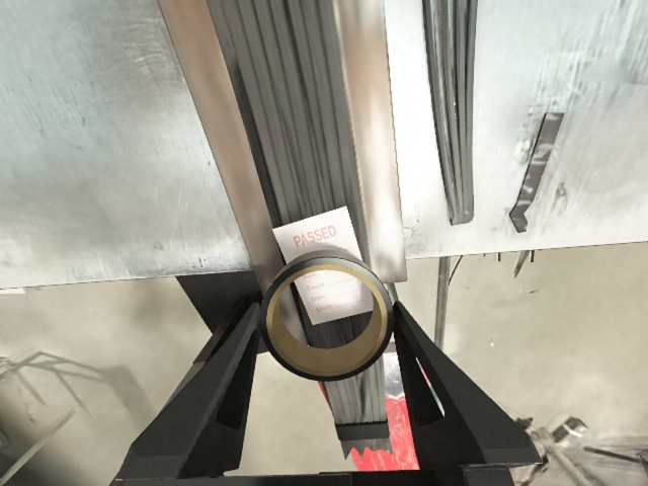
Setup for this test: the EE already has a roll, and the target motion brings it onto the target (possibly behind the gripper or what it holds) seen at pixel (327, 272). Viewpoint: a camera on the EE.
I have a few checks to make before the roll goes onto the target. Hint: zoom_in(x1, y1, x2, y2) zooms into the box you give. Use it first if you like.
zoom_in(230, 130, 510, 410)
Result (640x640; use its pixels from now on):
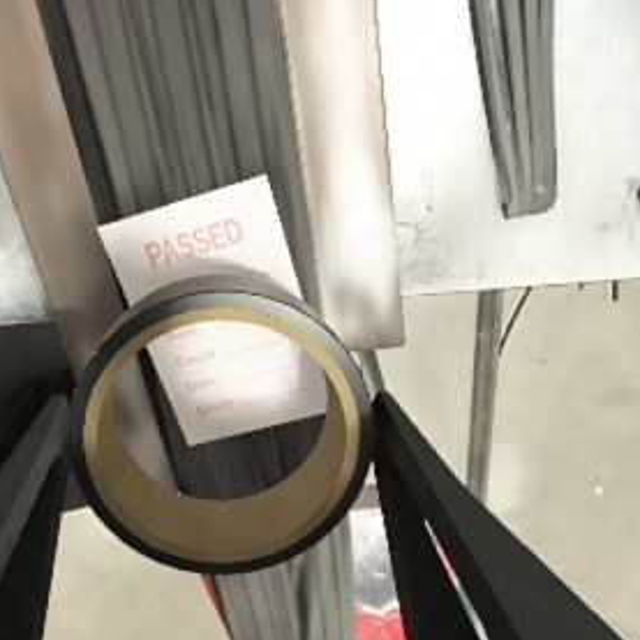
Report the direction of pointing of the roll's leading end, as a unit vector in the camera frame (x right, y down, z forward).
[-0.01, -0.17, 0.99]
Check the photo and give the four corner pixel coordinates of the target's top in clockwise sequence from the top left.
(95, 227), (267, 173), (336, 412), (188, 447)
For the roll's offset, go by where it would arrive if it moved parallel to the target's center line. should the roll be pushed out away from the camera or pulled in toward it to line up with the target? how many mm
pulled in toward the camera, 18 mm
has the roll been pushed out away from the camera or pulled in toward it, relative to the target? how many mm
pushed out away from the camera, 18 mm
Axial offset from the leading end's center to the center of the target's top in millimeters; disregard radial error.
19 mm
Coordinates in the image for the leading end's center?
(220, 403)
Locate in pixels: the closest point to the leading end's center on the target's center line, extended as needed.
(222, 354)
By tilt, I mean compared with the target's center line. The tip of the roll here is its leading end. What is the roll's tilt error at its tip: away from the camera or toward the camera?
The tip is off by 11° away from the camera.
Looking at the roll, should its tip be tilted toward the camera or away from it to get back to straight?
toward
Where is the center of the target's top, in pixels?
(223, 325)
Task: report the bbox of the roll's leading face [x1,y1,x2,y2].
[87, 273, 352, 522]
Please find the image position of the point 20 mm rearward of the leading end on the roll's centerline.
(221, 436)
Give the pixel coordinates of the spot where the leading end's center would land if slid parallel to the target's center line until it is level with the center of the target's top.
(221, 370)
